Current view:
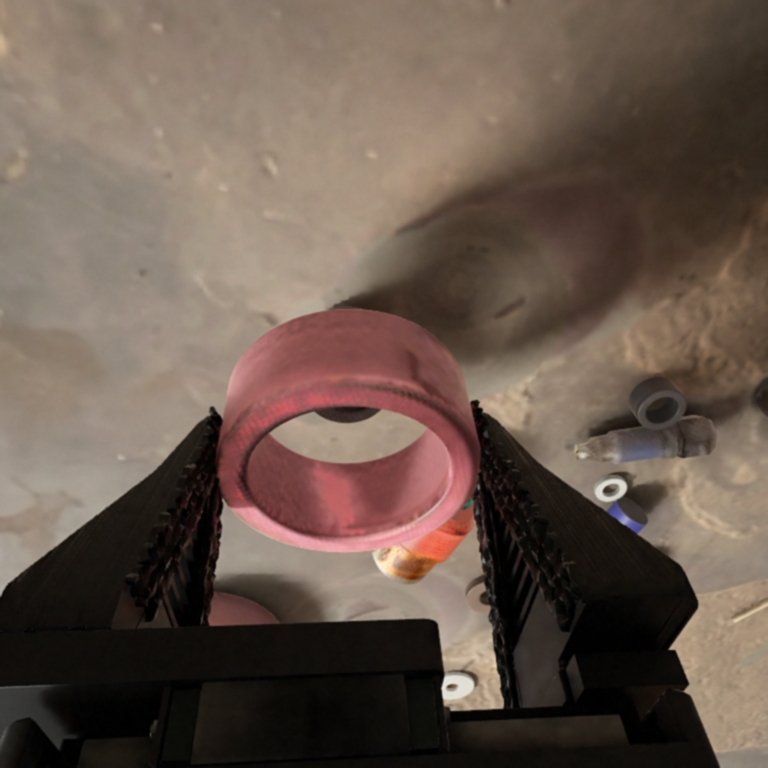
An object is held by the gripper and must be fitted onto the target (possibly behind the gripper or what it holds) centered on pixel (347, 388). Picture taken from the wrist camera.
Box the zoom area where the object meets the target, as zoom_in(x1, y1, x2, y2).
zoom_in(140, 210, 500, 570)
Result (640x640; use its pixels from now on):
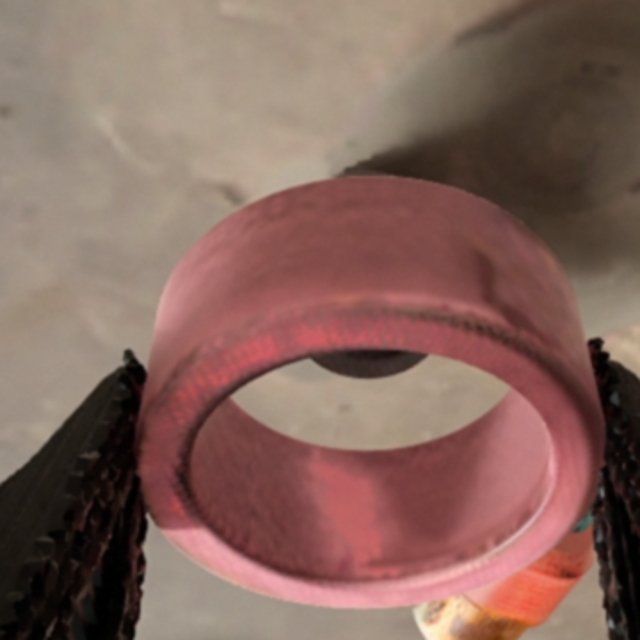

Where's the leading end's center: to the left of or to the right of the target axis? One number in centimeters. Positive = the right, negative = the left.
0.0

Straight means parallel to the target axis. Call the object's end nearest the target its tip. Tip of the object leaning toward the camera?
Yes

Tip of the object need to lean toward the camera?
No

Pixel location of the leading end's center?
(370, 343)

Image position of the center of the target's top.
(368, 317)

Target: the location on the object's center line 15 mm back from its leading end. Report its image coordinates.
(372, 410)

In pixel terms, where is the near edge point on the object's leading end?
(367, 172)

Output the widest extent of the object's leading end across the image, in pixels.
421

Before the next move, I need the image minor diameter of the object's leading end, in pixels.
302

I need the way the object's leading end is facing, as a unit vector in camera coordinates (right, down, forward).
[-0.06, -0.68, 0.73]

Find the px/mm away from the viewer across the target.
4.8

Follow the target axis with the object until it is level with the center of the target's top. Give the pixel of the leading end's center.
(370, 317)
